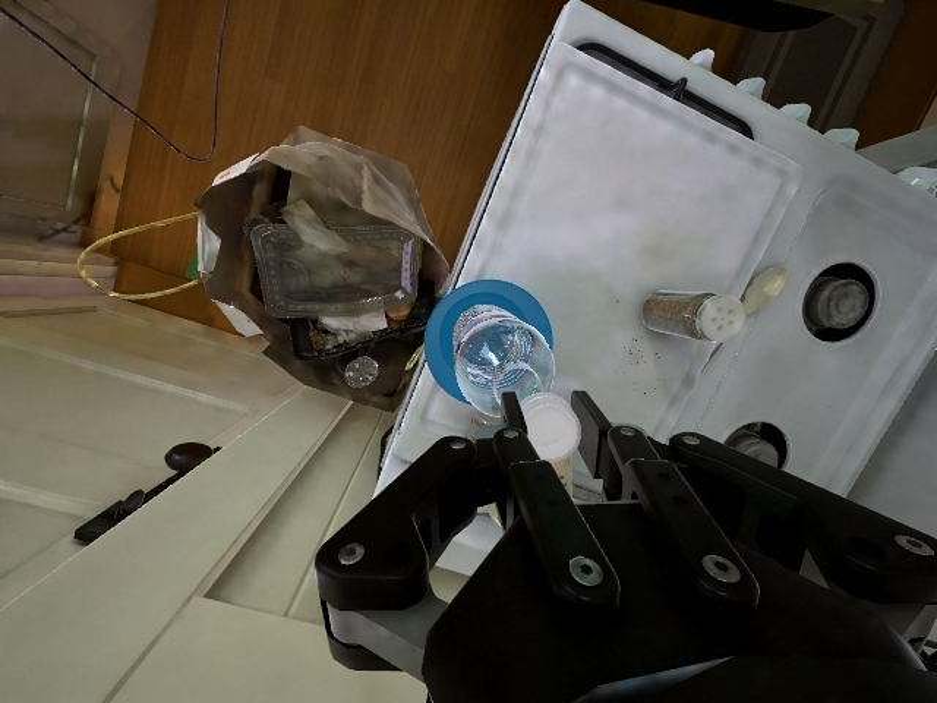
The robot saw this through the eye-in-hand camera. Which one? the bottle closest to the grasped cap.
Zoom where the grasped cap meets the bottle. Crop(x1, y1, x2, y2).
crop(420, 310, 580, 470)
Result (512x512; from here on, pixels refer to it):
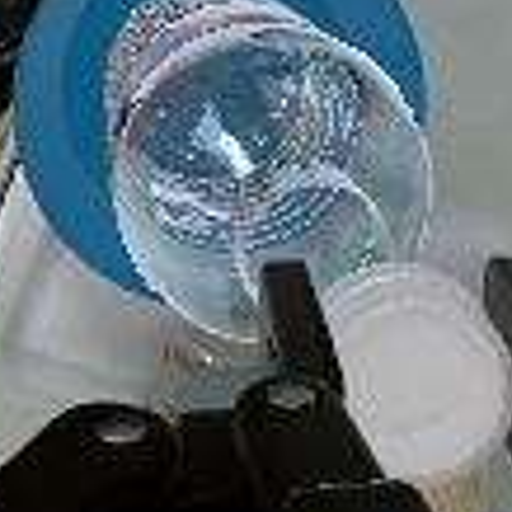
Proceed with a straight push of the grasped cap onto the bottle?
No. Swing the grasped cap's tail end 4° to the right and 2° toward the bottom of the picture, pivoting on its leading end. Move the grasped cap 7 mm to the left and 9 mm toward the top of the picture. Then guide it straight on.
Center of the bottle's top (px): [320, 260]
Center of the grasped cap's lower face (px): [395, 357]
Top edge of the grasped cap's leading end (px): [398, 261]
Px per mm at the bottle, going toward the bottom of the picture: 6.1
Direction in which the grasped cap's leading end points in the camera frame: [0.01, -0.15, 0.99]
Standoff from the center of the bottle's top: 19 mm
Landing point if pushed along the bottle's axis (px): [363, 313]
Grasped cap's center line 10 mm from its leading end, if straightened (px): [415, 385]
